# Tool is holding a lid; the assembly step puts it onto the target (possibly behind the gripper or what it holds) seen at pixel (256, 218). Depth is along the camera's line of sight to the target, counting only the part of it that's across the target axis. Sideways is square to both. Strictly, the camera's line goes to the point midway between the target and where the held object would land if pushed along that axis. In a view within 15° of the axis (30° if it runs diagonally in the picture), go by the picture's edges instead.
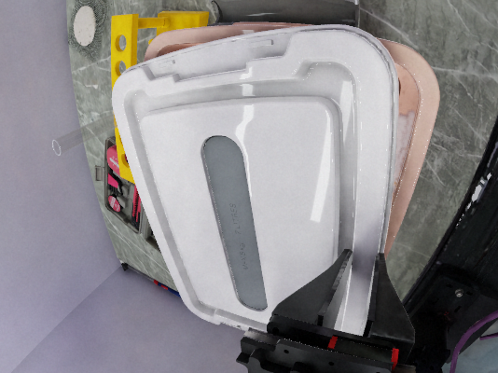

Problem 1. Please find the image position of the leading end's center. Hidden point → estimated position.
(248, 229)
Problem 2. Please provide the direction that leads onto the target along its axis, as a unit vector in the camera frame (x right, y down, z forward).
[0.43, -0.54, 0.72]
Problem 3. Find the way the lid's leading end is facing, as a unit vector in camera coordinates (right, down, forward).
[0.44, -0.54, 0.72]
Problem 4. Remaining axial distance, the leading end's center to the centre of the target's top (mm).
4 mm
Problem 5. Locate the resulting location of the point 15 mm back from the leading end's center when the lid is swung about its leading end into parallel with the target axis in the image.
(240, 239)
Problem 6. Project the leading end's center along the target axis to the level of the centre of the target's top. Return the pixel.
(250, 227)
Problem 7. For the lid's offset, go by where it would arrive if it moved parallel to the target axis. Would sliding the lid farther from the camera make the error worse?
Yes
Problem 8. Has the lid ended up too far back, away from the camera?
Yes
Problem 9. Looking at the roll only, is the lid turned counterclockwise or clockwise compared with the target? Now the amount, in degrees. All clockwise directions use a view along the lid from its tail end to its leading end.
Counterclockwise, 11°
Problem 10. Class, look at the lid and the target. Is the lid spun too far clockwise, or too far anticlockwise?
anticlockwise
